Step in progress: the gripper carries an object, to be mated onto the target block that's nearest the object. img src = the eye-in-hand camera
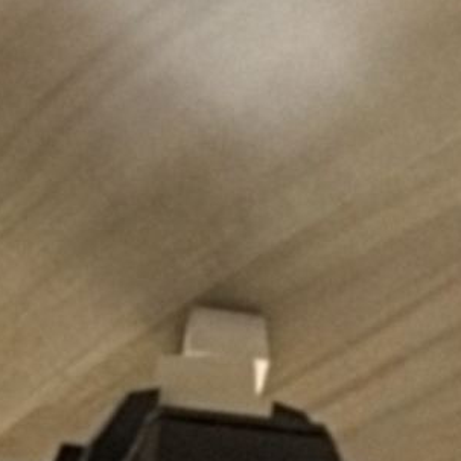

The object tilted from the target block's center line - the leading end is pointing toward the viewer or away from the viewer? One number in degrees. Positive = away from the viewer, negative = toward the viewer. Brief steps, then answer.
If it were straight, the object would be seen about 41° from end-on
It's seen about 40° from end-on
Its tail end leans 41 - 40 = 1° toward the viewer, so its leading end points away from the viewer
Answer: 1

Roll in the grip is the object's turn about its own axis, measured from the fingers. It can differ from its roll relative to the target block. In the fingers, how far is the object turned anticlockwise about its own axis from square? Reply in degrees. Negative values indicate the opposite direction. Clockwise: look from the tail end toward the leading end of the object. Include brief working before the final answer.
Across its leading end, its midline runs from [162, 391] to [254, 390]
Square in the fingers, that would run from [162, 385] to [253, 396]
So it's rolled about 10° anticlockwise
Answer: 10

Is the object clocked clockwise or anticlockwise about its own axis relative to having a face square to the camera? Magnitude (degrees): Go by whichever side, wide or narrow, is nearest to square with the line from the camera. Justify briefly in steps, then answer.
Across its leading end, its midline runs from [162, 391] to [254, 390]
Square to the camera, that would run from [162, 389] to [254, 393]
So it's rolled about 4° anticlockwise
Answer: anticlockwise, 4 degrees

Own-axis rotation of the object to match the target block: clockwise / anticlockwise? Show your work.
Across its leading end, its midline runs from [162, 391] to [254, 390]
Matched to the target block, that would run from [162, 384] to [253, 397]
So it's rolled about 12° anticlockwise
Answer: clockwise

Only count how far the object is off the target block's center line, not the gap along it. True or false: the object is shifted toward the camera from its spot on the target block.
True

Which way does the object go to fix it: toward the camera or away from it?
Away from the camera, 16.9 mm.
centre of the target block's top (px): [221, 386]
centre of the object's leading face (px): [208, 391]
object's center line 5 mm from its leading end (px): [207, 402]
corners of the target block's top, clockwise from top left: [187, 349], [269, 361], [251, 419], [177, 409]
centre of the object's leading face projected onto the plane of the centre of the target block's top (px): [209, 347]
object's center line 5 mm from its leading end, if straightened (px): [208, 402]
